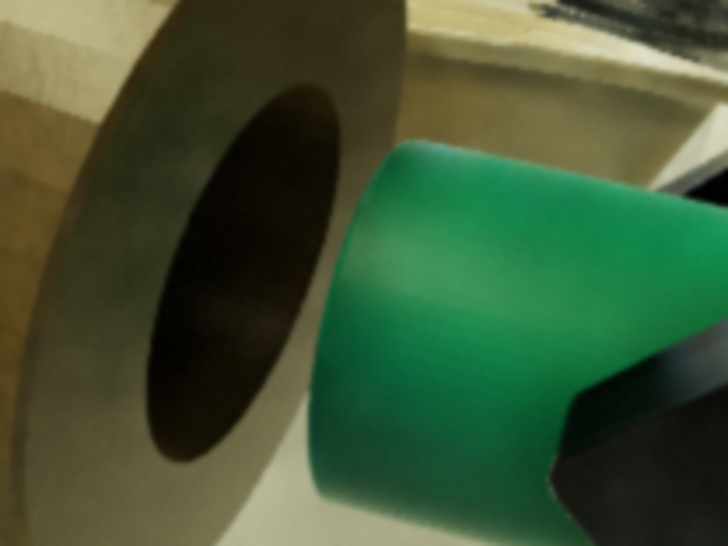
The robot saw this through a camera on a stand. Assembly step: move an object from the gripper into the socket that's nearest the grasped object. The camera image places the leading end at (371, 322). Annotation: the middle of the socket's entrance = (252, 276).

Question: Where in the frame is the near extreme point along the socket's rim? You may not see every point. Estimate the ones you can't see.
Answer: (176, 247)
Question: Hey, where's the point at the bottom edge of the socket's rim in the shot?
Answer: (183, 464)
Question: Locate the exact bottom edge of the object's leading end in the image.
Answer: (328, 502)
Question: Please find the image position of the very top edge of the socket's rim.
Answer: (327, 91)
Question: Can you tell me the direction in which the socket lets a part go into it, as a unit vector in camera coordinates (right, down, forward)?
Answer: [-0.93, -0.36, 0.09]
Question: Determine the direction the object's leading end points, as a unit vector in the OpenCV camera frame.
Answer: [-0.97, -0.24, 0.11]
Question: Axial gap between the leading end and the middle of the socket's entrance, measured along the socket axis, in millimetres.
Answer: 10.7 mm
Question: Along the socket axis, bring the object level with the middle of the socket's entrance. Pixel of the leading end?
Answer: (252, 276)
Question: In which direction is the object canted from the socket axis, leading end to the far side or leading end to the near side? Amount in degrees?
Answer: 1 degree to the far side
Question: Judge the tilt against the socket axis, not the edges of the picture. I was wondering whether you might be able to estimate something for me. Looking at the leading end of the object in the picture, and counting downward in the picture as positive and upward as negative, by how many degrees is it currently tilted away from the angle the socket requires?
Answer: +7°
